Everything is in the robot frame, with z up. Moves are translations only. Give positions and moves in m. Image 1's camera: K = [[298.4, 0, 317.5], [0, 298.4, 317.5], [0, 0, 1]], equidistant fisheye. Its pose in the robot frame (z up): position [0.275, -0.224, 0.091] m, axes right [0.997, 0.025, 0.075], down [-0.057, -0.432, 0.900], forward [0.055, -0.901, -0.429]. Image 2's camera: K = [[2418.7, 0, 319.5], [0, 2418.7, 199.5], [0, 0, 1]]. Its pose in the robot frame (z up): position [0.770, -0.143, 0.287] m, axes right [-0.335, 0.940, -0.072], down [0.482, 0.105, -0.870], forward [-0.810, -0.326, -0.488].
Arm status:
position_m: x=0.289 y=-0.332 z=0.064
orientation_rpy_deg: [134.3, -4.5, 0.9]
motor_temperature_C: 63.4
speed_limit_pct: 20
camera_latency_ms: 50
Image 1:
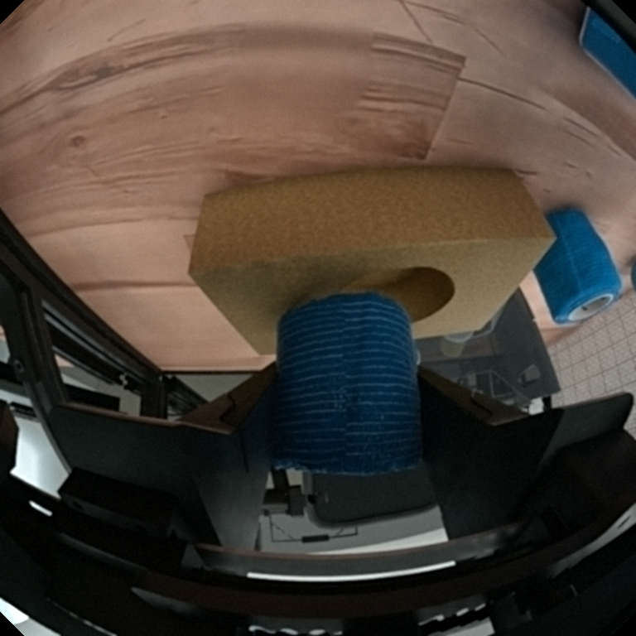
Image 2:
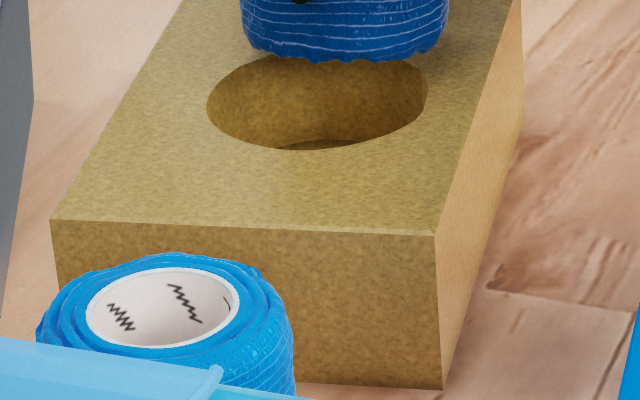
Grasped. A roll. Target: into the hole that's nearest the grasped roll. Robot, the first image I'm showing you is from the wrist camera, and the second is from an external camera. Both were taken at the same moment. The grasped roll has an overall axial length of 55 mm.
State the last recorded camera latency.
50 ms
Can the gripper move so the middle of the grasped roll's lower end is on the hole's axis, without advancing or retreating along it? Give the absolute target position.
x=0.310 y=-0.332 z=0.064
